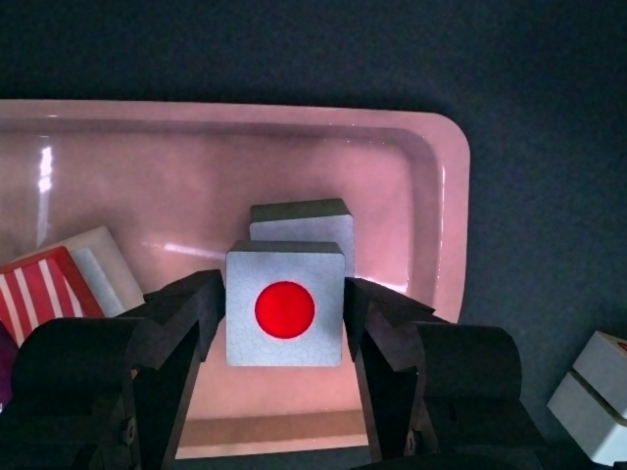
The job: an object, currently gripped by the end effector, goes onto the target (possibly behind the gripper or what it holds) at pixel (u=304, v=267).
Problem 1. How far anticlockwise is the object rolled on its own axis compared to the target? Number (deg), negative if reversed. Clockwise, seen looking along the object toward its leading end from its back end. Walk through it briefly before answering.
Across its leading end, its midline runs from [233, 291] to [337, 292]
Matched to the target, that would run from [233, 296] to [337, 287]
So it's rolled about 6° clockwise
Final answer: -6

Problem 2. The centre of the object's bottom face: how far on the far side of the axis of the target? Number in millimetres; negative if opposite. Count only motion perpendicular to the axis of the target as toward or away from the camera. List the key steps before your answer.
Leading end at [285, 292], target at [304, 267]
Gap along the axis ≈ 5.1 mm
Pushed straight on, it lands at [284, 285]
Its miss has a component of 14.8 px further from the camera
Scale that way ≈ 2.5 px/mm
Offset = 14.8 / 2.5 = 5.9 mm
Final answer: +5.9

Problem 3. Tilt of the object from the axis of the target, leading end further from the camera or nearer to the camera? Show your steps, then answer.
If it were straight, the object would be seen about 27° from end-on
It's seen about 16° from end-on
Its back end leans 27 - 16 = 11° nearer to the camera, so its leading end points further from the camera
Final answer: further

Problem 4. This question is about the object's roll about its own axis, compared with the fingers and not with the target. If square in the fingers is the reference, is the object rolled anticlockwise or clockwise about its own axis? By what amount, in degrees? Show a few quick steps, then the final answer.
Across its leading end, its midline runs from [233, 291] to [337, 292]
Square in the fingers, that would run from [233, 290] to [337, 293]
So it's rolled about 0°
Final answer: 0°
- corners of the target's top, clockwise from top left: [247, 222], [354, 213], [356, 307], [257, 317]
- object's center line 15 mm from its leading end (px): [285, 304]
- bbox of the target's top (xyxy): [247, 213, 356, 317]
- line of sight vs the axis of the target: 25°
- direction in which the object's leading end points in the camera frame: [-0.05, -0.15, 0.99]
